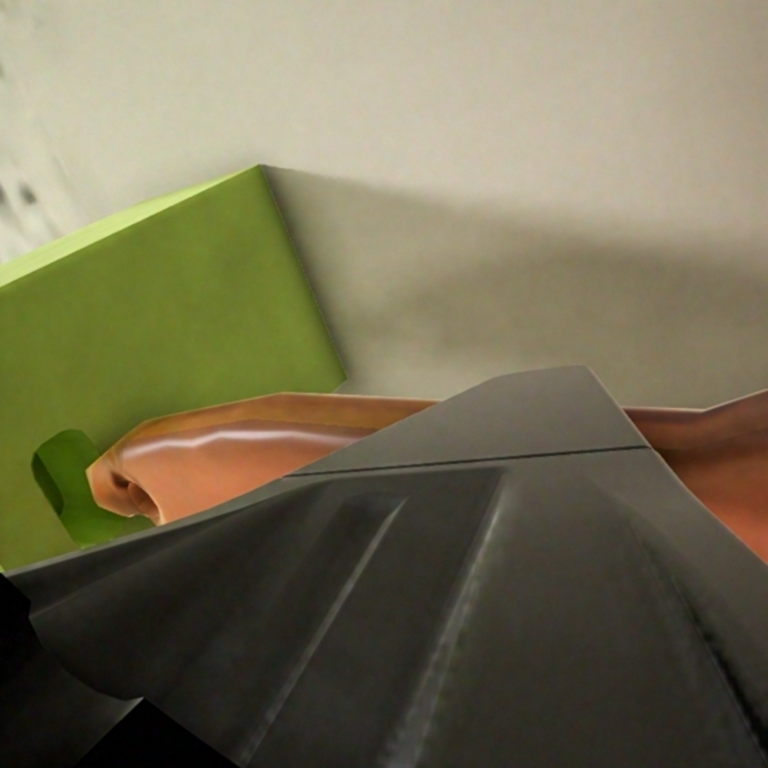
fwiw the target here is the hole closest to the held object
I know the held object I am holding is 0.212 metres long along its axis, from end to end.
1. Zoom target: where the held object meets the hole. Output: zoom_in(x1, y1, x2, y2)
zoom_in(0, 320, 360, 680)
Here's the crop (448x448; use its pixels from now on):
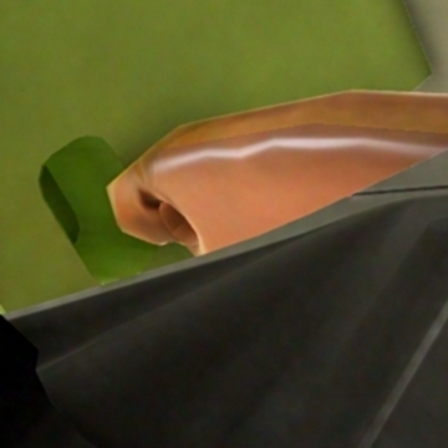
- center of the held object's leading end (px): [121, 190]
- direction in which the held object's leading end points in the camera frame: [-0.79, 0.03, 0.61]

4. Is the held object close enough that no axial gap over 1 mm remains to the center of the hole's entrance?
yes
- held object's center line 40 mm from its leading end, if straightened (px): [295, 203]
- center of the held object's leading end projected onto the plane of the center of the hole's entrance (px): [120, 190]

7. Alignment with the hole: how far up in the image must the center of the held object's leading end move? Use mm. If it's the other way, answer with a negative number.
-3.3

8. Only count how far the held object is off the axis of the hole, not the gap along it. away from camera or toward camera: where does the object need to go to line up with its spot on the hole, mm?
toward camera, 2.5 mm

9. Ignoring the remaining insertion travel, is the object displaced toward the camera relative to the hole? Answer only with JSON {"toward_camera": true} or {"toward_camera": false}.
{"toward_camera": false}

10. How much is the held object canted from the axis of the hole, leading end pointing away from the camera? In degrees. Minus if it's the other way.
-1

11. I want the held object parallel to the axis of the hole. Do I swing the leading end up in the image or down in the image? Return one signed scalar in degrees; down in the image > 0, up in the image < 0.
0
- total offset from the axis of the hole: 4.1 mm
